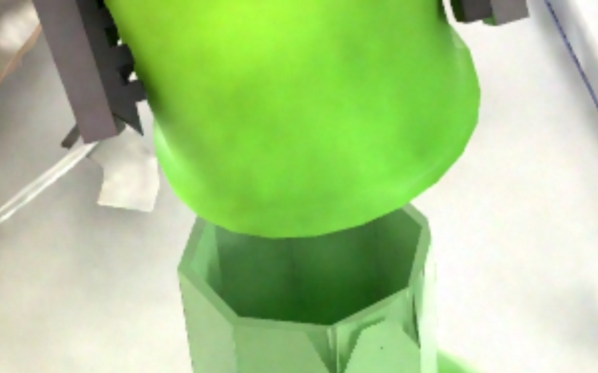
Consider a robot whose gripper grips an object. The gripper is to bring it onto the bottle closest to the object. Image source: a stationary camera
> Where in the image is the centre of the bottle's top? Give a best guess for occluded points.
[307, 245]
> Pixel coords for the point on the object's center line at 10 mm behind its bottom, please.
[300, 53]
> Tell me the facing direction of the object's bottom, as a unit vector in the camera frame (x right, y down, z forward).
[0.15, 0.62, 0.77]
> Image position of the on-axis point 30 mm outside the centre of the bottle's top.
[286, 35]
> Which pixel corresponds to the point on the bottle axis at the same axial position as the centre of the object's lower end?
[295, 129]
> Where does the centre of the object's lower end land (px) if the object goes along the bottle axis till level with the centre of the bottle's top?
[329, 237]
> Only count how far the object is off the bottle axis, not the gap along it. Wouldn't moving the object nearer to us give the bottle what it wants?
Yes
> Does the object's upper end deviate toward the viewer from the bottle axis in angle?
yes
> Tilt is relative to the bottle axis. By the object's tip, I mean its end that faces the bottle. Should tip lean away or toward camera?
toward
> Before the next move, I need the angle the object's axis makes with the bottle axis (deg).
9.1 degrees
